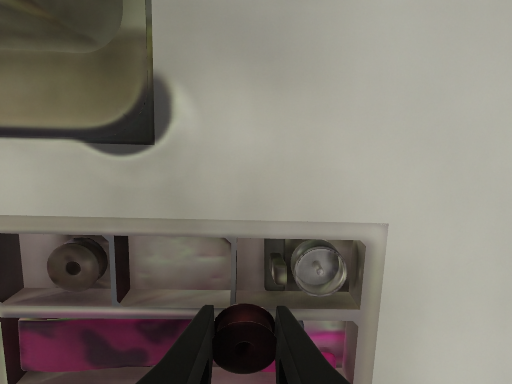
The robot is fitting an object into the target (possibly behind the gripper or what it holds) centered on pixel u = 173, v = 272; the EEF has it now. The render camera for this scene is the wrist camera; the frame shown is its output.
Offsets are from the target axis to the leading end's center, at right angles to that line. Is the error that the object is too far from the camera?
Yes
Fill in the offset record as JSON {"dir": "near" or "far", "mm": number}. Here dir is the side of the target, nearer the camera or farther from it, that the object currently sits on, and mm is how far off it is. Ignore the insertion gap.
{"dir": "far", "mm": 3}
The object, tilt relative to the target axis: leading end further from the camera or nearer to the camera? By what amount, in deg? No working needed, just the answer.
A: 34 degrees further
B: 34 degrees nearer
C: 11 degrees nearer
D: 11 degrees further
C
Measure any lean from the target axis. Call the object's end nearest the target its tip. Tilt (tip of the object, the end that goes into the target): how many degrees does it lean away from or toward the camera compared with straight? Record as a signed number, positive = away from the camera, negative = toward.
-11°
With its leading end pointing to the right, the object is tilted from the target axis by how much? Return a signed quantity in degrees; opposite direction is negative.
-3
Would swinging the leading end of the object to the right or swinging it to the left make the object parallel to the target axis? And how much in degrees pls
Right, 3 degrees
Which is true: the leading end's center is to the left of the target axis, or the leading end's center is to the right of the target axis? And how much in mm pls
Right, 29 mm
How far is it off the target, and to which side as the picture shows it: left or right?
29 mm to the right
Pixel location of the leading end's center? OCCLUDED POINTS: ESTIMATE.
[244, 328]
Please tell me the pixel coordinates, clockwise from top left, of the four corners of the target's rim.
[113, 235], [231, 237], [230, 308], [116, 307]
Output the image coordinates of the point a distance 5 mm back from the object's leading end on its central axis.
[244, 340]
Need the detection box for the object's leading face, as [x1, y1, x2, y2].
[212, 303, 275, 352]
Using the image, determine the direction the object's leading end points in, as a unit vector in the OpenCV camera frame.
[-0.03, -0.37, 0.93]
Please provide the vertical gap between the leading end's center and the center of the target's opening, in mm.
22 mm
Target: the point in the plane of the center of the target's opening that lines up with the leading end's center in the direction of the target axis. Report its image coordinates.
[244, 295]
